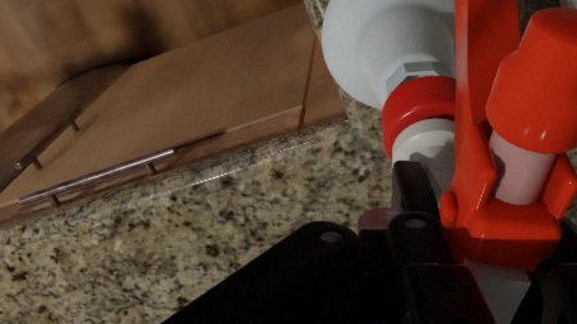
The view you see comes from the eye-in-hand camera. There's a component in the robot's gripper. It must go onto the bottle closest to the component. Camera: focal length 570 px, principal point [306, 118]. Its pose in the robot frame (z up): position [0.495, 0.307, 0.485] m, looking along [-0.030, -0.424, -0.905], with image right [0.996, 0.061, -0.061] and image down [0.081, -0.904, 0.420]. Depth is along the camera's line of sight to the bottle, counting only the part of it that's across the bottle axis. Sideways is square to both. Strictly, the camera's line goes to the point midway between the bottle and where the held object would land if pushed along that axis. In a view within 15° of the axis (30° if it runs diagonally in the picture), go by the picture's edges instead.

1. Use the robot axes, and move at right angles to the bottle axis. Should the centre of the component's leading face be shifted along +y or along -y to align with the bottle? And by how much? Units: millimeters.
-y, 7.7 mm

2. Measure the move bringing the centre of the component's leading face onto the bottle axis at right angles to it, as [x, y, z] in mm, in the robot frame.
[1.4, -7.7, 0.0]

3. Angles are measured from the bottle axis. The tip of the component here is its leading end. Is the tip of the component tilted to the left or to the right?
The tip is tilted to the right.

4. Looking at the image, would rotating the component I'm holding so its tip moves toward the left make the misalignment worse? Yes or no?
No

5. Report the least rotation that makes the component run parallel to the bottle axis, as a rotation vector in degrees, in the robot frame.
[-15, -1, 0]

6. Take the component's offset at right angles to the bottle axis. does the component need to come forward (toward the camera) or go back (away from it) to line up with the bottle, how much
back, 7.6 mm

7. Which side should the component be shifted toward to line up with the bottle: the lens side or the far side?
the far side

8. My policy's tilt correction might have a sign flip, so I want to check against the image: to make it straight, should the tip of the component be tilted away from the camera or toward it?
The tip should be tilted away from the camera.

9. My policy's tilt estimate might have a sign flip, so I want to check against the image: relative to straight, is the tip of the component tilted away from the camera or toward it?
The tip is tilted toward the camera.

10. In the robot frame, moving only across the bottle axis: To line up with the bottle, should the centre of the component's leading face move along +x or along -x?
+x

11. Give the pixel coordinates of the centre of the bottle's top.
[420, 101]

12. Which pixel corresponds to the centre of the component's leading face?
[430, 114]

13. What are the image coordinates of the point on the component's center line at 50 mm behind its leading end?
[449, 229]

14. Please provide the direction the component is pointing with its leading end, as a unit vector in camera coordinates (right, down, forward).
[0.06, -0.64, 0.77]

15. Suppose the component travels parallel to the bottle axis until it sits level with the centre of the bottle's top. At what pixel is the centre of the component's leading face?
[419, 83]

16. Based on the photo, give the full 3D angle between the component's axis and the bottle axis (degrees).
15°
